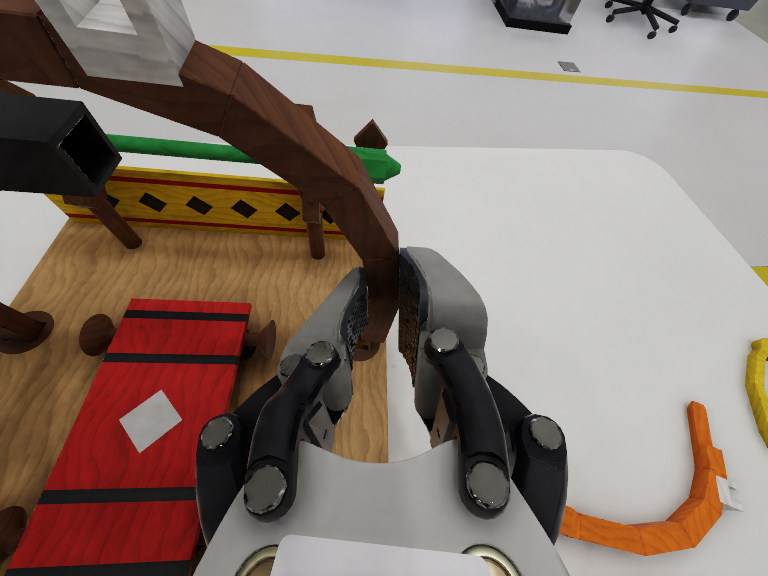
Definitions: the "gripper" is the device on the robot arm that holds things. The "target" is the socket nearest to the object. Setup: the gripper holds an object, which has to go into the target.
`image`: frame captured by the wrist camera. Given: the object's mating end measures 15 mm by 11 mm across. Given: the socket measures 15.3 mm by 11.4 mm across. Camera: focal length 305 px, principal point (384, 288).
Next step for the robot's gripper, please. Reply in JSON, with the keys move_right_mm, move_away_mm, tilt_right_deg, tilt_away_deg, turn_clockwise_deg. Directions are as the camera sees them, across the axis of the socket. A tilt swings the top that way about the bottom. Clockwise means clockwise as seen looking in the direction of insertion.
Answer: {"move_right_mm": -7.7, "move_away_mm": -2.3, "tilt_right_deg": -1, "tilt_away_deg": 4, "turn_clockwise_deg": 0}
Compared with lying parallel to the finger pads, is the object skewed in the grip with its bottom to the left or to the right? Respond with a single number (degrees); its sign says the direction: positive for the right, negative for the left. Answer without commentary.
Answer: -8
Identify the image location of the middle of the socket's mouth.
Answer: (359, 340)
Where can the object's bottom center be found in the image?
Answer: (372, 336)
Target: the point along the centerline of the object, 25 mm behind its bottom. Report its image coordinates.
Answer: (376, 322)
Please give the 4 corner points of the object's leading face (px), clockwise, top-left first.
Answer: (362, 328), (382, 329), (382, 343), (361, 342)
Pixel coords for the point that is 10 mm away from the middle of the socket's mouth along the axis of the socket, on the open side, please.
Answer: (360, 335)
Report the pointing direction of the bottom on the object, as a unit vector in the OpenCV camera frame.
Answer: [-0.12, 0.45, 0.89]
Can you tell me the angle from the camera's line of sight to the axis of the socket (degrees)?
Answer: 21
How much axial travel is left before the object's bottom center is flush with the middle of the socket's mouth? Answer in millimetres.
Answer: 6.8 mm
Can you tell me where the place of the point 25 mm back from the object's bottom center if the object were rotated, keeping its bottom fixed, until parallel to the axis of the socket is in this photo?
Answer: (376, 320)
